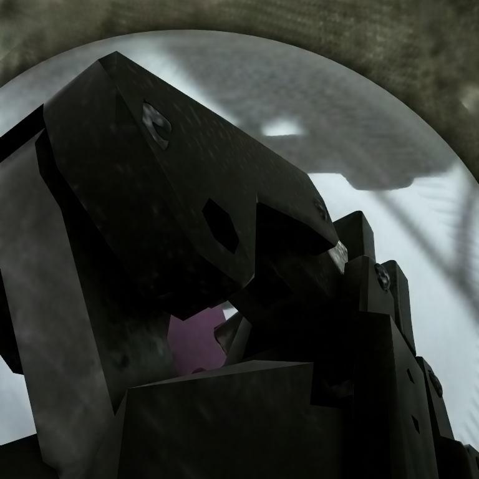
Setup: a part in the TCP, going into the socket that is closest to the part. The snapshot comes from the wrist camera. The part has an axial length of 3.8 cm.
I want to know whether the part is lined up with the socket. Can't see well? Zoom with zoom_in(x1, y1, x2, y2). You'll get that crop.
zoom_in(100, 250, 300, 450)
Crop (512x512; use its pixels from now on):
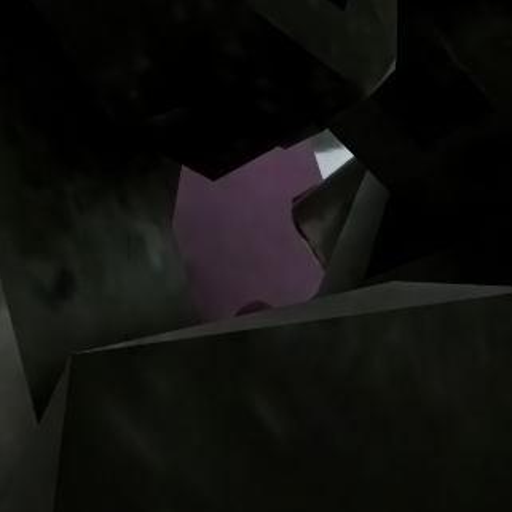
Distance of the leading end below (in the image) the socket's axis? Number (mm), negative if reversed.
-7.8
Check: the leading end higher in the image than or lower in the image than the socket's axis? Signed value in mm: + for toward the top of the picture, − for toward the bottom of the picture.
7.8
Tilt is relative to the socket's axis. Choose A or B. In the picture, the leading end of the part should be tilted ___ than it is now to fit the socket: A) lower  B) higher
B
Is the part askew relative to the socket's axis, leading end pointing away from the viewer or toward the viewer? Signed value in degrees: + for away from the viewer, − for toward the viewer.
-15
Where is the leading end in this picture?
(326, 259)
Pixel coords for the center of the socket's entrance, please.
(282, 372)
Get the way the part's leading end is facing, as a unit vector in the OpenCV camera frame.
[-0.81, 0.58, 0.00]
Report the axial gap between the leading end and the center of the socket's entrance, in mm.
10.7
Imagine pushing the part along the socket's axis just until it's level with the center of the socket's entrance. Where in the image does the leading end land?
(247, 306)
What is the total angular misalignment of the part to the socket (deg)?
16
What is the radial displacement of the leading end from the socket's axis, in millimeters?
7.8
